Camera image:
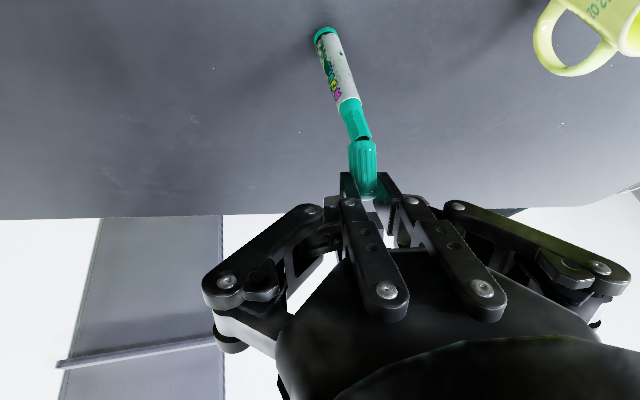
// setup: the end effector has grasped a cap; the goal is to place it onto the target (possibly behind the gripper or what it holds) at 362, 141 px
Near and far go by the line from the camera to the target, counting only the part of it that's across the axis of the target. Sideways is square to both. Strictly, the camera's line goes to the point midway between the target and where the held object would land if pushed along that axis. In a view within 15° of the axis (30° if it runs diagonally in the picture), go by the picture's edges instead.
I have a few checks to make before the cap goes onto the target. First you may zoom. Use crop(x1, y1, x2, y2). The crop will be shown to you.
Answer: crop(320, 110, 430, 220)
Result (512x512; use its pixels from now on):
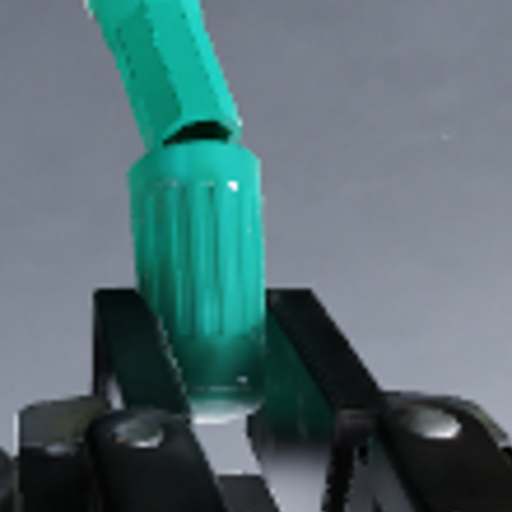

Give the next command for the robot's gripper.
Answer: Tilt the cap's tail end 14° right and 12° to the near side, pivoting on its leading end. Move the cap 1.5 mm right and 2.1 mm to the far side. Then guide it straight on.
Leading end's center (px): (192, 169)
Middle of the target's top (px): (196, 145)
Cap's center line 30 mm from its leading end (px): (206, 389)
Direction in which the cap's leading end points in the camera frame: [-0.02, -0.97, 0.25]
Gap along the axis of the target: 5.2 mm
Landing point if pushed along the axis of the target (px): (182, 140)
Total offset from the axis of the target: 2.6 mm
